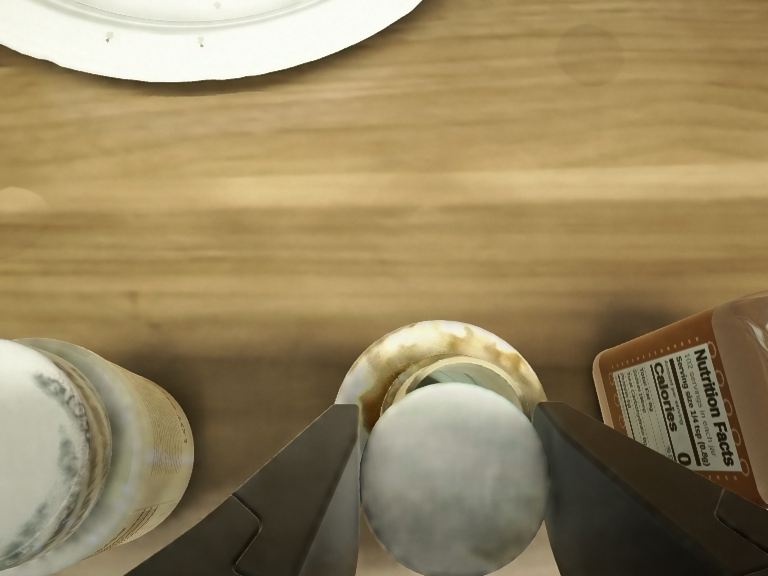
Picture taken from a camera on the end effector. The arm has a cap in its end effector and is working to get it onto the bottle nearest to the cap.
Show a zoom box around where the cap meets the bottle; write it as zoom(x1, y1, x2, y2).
zoom(270, 266, 580, 576)
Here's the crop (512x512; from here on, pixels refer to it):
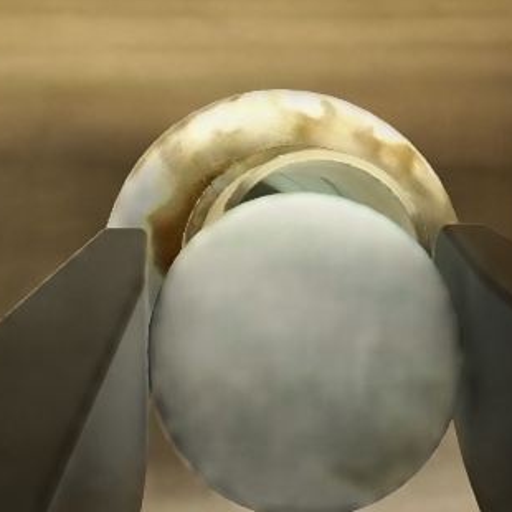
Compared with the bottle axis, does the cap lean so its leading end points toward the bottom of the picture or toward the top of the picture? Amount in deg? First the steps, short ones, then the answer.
Leading end at (294, 356)
10 mm back along its center line: (304, 348)
If it were straight, that would be at (314, 359)
The difference has a component of 11.1 px toward the top of the picture
At about 12.4 px/mm, that's 11.1 / 12.4 = 0.9 mm
Its tail end leans asin(0.9 / 10) = 5° that way, so its leading end points toward the bottom of the picture
Answer: 5 degrees down
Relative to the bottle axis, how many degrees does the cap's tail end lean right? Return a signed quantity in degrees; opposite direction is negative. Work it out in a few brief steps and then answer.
Leading end at (294, 356)
10 mm back along its center line: (304, 348)
If it were straight, that would be at (314, 359)
The difference has a component of 9.2 px left
At about 11.85 px/mm, that's 9.2 / 11.85 = 0.8 mm
Its tail end leans asin(0.8 / 10) = 5° that way, so its leading end points right
Answer: -5
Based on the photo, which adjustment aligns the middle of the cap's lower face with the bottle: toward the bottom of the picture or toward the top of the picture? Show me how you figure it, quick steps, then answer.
Leading end at (294, 356), bottle at (322, 259)
Gap along the axis ≈ 3.9 mm
Pushed straight on, it lands at (287, 355)
Its miss has a component of 95.9 px toward the bottom of the picture
Scale that way ≈ 10.72 px/mm
Offset = 95.9 / 10.72 = 8.9 mm
Answer: up
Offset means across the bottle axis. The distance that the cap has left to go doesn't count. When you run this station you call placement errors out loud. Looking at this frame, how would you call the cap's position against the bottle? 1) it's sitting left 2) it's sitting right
1
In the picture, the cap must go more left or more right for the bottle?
More right
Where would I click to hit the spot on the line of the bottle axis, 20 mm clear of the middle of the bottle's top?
(369, 246)
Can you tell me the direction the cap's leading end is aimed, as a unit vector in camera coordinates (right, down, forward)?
[0.00, 0.32, 0.95]
